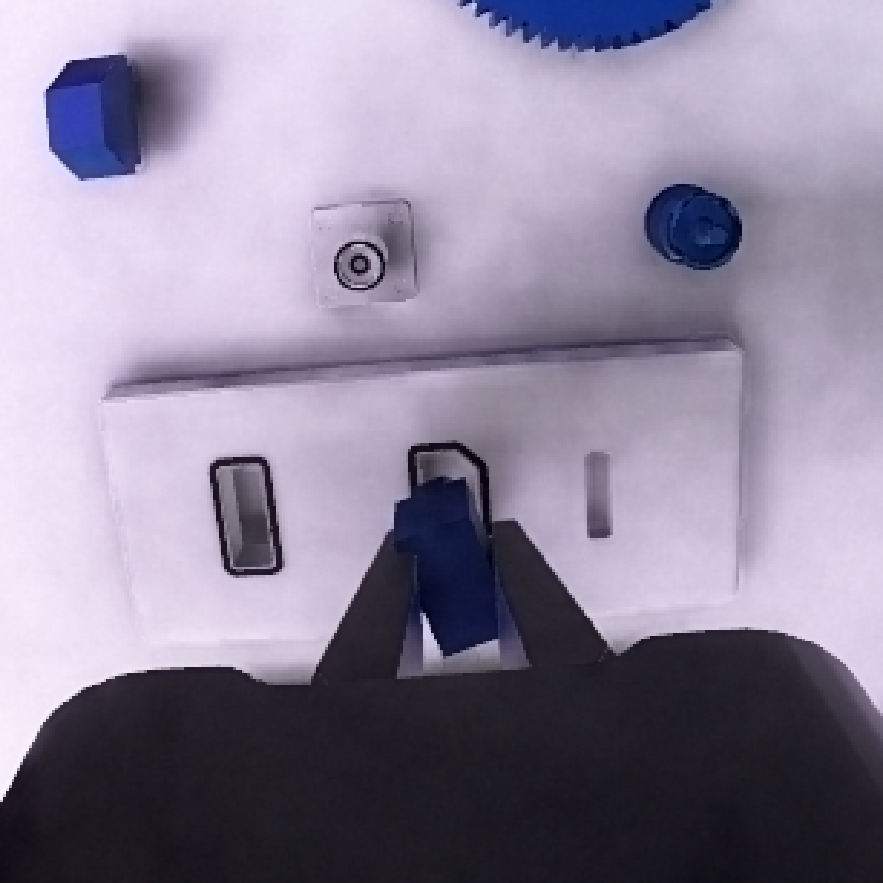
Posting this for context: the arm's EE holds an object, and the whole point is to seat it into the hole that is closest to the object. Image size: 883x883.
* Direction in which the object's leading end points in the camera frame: [-0.02, -0.34, 0.94]
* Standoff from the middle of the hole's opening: 6.8 mm
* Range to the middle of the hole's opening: 18.3 cm
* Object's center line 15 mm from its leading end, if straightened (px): (454, 556)
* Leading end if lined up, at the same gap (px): (452, 515)
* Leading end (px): (450, 521)
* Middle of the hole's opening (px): (450, 501)
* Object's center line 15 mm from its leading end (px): (453, 557)
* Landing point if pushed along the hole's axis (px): (449, 506)
